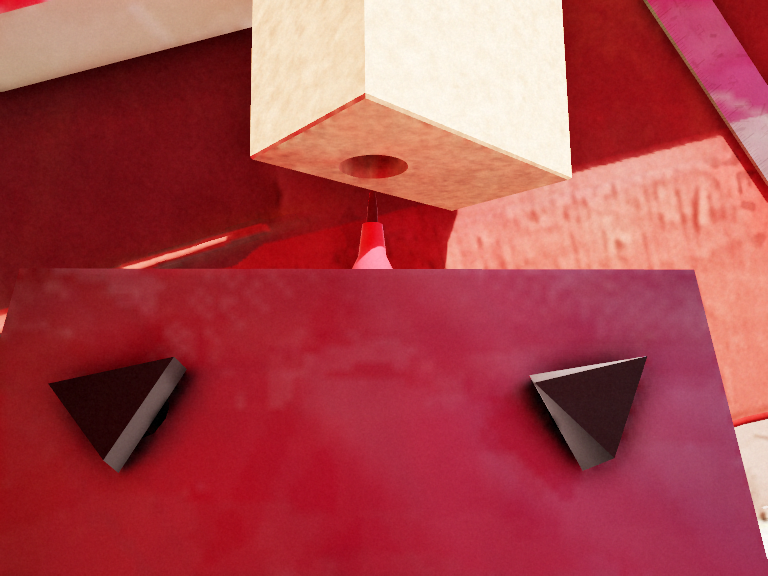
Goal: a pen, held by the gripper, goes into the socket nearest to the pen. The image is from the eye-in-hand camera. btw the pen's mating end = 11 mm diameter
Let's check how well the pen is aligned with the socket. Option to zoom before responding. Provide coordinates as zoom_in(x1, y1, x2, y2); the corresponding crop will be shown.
zoom_in(280, 110, 470, 300)
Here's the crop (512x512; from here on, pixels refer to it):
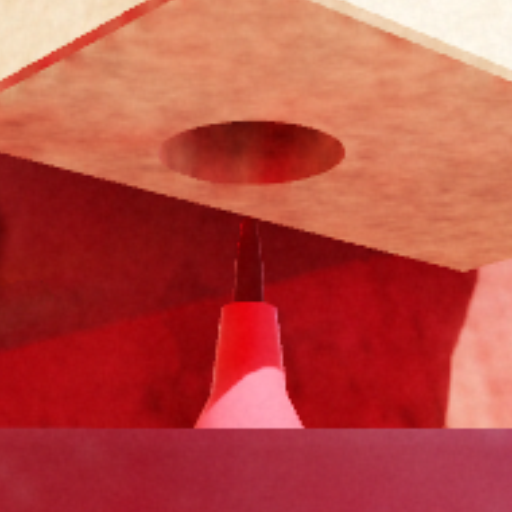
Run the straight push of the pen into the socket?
No. Tilt the pen's back end 3° away from the camera, pivoting on its leading end. Then guide it straight in.
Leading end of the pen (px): (249, 215)
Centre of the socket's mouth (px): (251, 154)
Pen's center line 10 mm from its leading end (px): (248, 334)
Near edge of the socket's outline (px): (251, 120)
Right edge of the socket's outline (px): (345, 154)
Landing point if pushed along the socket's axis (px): (248, 155)
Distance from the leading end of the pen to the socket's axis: 0 mm
